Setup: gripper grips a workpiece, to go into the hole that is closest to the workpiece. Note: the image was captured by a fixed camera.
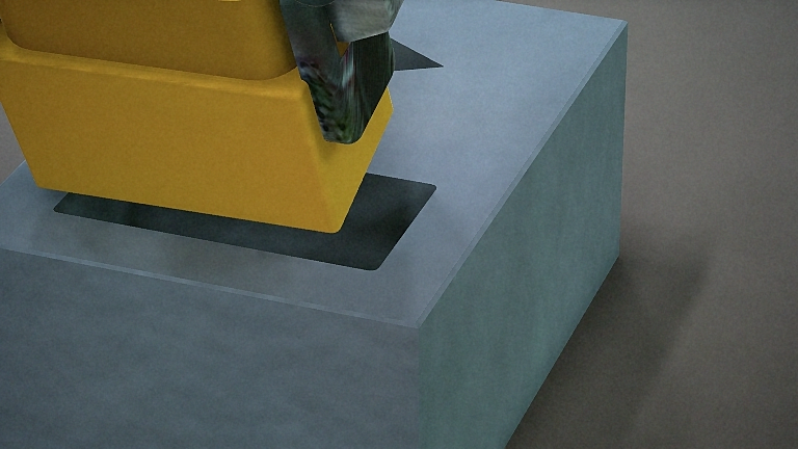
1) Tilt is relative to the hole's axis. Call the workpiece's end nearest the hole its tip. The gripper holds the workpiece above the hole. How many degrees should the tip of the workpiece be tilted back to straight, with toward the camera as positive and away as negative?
+19°
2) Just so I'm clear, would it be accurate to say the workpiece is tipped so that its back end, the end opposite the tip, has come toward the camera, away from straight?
Yes
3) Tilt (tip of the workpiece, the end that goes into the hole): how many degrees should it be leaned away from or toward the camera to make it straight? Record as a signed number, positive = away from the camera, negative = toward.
-19°
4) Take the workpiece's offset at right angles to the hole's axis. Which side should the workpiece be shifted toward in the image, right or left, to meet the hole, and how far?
Right, 5.6 mm
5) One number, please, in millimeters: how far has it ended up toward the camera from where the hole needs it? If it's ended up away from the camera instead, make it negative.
-1.2 mm
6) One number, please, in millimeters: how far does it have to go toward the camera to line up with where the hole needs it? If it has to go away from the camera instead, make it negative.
+1.2 mm
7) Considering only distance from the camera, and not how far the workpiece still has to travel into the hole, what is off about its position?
It is too far from the camera
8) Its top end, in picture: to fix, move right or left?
right
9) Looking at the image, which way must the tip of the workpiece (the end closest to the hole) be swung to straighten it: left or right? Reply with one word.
left
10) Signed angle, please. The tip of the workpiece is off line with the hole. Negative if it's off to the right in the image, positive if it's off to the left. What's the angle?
-11°
